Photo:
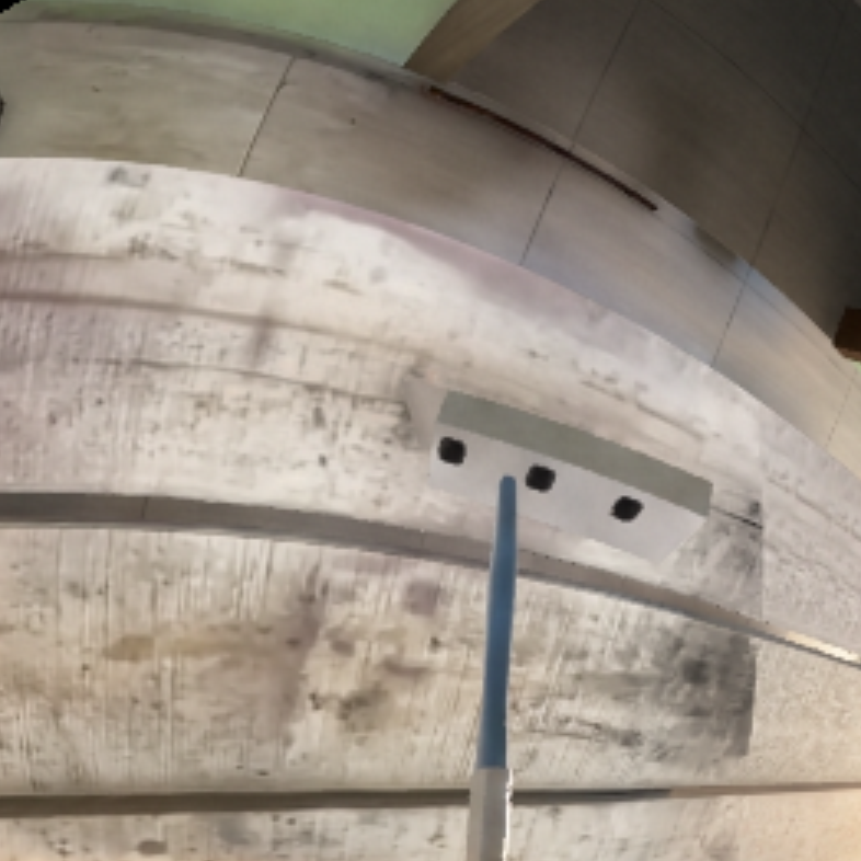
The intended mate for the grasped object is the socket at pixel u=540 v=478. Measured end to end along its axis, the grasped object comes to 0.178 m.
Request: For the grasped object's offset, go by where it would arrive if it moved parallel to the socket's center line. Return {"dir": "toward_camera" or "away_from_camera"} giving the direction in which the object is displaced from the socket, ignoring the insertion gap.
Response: {"dir": "toward_camera"}
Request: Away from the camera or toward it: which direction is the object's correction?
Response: Away from the camera.
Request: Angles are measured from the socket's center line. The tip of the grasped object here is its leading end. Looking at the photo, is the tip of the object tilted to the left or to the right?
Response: To the left.
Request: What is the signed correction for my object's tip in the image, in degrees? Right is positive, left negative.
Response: 12°
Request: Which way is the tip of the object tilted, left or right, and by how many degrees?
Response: Left, 12 degrees
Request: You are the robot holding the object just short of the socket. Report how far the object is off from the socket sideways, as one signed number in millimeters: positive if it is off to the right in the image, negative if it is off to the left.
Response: -11.0 mm
